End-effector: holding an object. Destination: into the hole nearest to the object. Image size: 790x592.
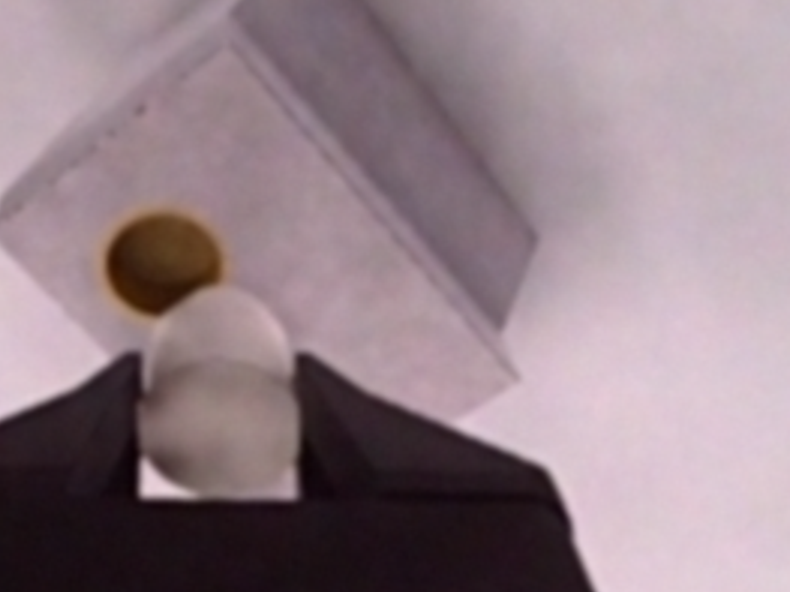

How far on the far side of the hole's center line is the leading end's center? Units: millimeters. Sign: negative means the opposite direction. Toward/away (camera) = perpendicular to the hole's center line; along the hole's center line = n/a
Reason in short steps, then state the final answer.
Leading end at x=219, y=346, hole at x=163, y=266
Gap along the axis ≈ 37.7 mm
Pushed straight in, it lands at x=218, y=251
Its miss has a component of 17.4 px to the near side
Scale that way ≈ 4.23 px/mm
Offset = 17.4 / 4.23 = 4.1 mm
Final answer: -4.1
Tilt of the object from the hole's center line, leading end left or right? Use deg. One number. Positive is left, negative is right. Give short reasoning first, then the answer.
Leading end at x=219, y=346
20 mm back along its center line: x=219, y=408
If it were straight, that would be at x=219, y=409
The difference has a component of 0.2 px left
At about 6.08 px/mm, that's 0.2 / 6.08 = 0.0 mm
Its rear end leans asin(0.0 / 20) = 0° that way
Final answer: 0
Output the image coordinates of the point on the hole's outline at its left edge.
x=105, y=264
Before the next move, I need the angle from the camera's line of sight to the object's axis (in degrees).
31°
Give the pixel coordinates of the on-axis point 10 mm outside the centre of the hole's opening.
x=161, y=289
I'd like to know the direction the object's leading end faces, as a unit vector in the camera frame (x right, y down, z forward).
[0.05, -0.39, 0.92]
